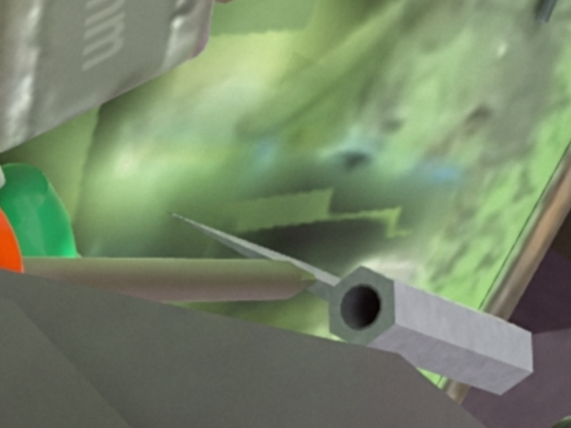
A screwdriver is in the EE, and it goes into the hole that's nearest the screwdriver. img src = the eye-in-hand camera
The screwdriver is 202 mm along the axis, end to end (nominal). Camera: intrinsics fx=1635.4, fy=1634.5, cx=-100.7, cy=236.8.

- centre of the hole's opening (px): (361,306)
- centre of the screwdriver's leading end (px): (310,279)
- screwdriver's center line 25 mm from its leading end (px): (234,280)
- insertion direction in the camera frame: [0.73, 0.22, 0.65]
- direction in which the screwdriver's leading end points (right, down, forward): [0.64, 0.01, 0.77]
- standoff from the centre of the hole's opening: 11.0 mm
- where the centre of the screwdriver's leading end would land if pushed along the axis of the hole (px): (349,293)
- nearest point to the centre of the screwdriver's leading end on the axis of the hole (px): (322,293)

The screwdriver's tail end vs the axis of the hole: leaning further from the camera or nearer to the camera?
nearer

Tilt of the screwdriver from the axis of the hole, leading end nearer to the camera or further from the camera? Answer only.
further

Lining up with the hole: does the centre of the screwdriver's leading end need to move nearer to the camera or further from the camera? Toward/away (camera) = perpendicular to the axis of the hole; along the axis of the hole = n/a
nearer

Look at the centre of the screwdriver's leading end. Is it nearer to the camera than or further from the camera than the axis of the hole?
further

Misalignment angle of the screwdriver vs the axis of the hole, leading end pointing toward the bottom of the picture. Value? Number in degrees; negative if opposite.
-9.0
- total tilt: 14.8°
